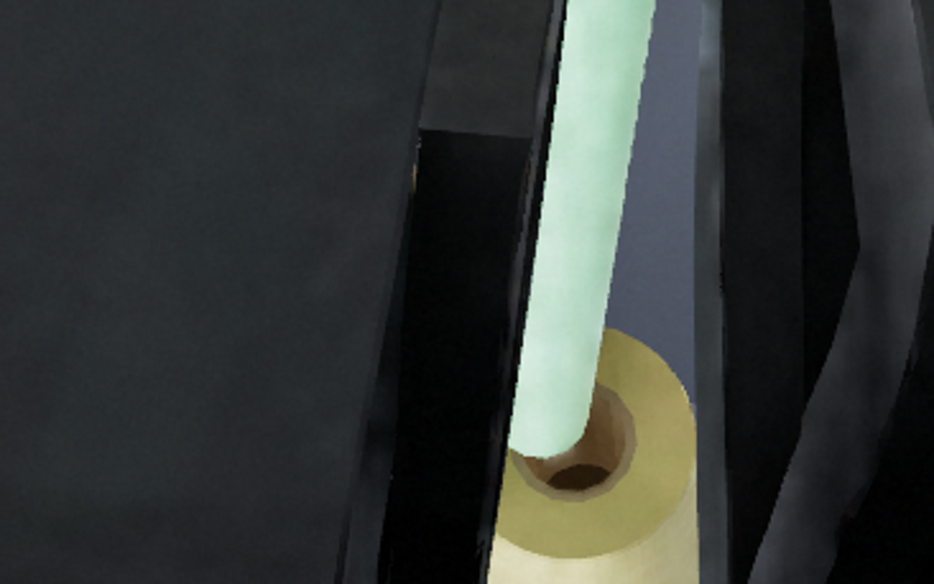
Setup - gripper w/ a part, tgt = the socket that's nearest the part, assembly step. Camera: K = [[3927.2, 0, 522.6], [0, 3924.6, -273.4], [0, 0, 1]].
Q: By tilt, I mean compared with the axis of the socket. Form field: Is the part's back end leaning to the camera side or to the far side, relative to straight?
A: The back end leans 4.1° to the far side.

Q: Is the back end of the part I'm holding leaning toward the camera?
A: No.

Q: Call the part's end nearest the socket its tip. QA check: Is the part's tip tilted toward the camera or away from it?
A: The tip is tilted 4.1° toward the camera.

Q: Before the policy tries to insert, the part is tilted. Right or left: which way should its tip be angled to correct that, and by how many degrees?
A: Right, 6.6 degrees

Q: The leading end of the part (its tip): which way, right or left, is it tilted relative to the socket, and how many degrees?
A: Left, 6.6°

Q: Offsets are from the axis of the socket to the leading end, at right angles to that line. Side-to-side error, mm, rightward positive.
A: -1.7 mm

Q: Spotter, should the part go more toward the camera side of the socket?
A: Yes
